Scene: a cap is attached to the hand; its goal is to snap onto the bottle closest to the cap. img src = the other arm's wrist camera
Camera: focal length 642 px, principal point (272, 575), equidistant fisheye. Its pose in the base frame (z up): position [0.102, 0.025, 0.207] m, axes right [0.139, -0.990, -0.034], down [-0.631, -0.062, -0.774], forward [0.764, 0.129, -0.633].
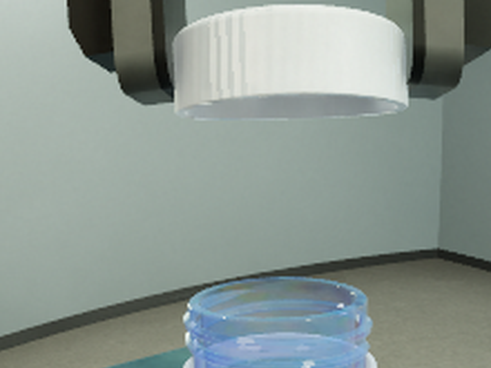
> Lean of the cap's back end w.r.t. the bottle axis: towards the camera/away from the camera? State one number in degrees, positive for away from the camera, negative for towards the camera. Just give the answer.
4
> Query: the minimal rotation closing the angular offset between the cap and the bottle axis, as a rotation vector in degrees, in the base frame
[1, -4, 0]
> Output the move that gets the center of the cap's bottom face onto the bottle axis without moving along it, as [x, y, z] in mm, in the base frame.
[2.7, 3.3, 0.0]
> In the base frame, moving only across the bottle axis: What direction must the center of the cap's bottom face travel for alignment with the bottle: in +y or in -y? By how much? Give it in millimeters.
+y, 3 mm
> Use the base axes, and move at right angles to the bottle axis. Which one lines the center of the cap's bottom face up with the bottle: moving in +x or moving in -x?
+x
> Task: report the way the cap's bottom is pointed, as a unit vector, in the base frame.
[-0.08, -0.02, -1.00]
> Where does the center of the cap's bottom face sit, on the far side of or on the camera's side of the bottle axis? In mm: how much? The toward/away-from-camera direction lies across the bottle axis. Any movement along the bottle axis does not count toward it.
Camera's side, 3 mm
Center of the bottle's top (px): (277, 295)
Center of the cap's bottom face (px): (291, 108)
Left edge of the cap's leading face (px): (176, 116)
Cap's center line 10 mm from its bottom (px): (288, 43)
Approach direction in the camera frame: [0.03, 0.77, 0.63]
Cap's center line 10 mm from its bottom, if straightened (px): (289, 42)
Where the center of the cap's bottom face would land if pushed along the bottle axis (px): (296, 300)
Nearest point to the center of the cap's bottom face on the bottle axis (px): (270, 109)
